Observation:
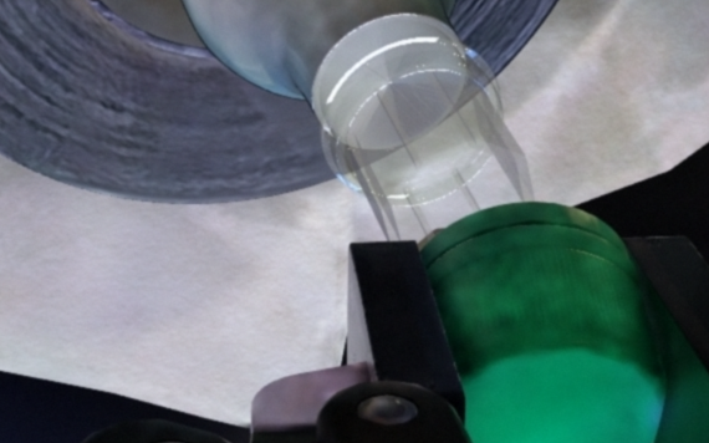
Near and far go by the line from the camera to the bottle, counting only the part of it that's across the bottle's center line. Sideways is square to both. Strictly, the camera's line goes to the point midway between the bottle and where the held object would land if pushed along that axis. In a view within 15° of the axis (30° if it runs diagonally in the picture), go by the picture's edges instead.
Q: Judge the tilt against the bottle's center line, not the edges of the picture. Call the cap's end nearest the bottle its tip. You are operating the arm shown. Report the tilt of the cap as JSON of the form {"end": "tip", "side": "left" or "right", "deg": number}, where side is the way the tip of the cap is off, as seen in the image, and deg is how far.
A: {"end": "tip", "side": "right", "deg": 12}
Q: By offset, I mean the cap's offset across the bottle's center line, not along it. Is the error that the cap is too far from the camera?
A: No
